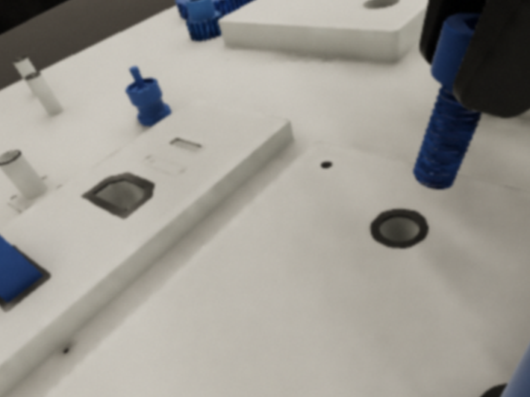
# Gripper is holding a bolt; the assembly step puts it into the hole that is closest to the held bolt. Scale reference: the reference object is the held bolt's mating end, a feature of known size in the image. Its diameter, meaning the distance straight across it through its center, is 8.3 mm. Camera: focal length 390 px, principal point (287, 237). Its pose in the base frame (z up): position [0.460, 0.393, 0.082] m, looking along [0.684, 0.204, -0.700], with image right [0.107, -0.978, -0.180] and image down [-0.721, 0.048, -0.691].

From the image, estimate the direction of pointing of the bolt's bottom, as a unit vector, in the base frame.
[-0.02, 0.21, -0.98]
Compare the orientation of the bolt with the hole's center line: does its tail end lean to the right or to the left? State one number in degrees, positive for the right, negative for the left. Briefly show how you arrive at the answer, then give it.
Bottom at (432, 177)
10 mm back along its center line: (448, 133)
If it were straight, that would be at (436, 134)
The difference has a component of 12.1 px to the right
At about 5.76 px/mm, that's 12.1 / 5.76 = 2.1 mm
Its tail end leans asin(2.1 / 10) = 12° that way, so its bottom points to the left
So: 12
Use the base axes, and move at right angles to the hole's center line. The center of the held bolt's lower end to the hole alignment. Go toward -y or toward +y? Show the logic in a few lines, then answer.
Move to the right ≈ -6.2 mm, along [-0.15, -0.99, 0.00]
Move further from the camera ≈ -2.2 mm, along [0.99, -0.15, 0.00]
y: -6.2 × -0.99 + -2.2 × -0.15 = 6.5 mm
So: +y
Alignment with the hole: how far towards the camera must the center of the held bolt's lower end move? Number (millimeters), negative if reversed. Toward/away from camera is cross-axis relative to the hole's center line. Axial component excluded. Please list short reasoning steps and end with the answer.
Bottom at (432, 177), hole at (399, 227)
Gap along the axis ≈ 12.7 mm
Pushed straight in, it lands at (428, 222)
Its miss has a component of 6.8 px further from the camera
Scale that way ≈ 3.08 px/mm
Offset = 6.8 / 3.08 = 2.2 mm
So: 2.2
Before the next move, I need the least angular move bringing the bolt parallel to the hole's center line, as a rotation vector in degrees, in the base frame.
[-12, -1, 0]
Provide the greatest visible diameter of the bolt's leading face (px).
43 px
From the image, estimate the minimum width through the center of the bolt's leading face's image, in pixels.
23 px
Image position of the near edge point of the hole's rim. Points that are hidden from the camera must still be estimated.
(397, 241)
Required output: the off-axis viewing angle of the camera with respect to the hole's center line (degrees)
45 deg
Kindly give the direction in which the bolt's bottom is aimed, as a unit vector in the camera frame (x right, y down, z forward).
[-0.04, 0.70, 0.71]
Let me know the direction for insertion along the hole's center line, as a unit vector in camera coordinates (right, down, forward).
[0.18, 0.69, 0.70]
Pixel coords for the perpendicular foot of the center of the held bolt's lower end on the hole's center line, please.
(400, 183)
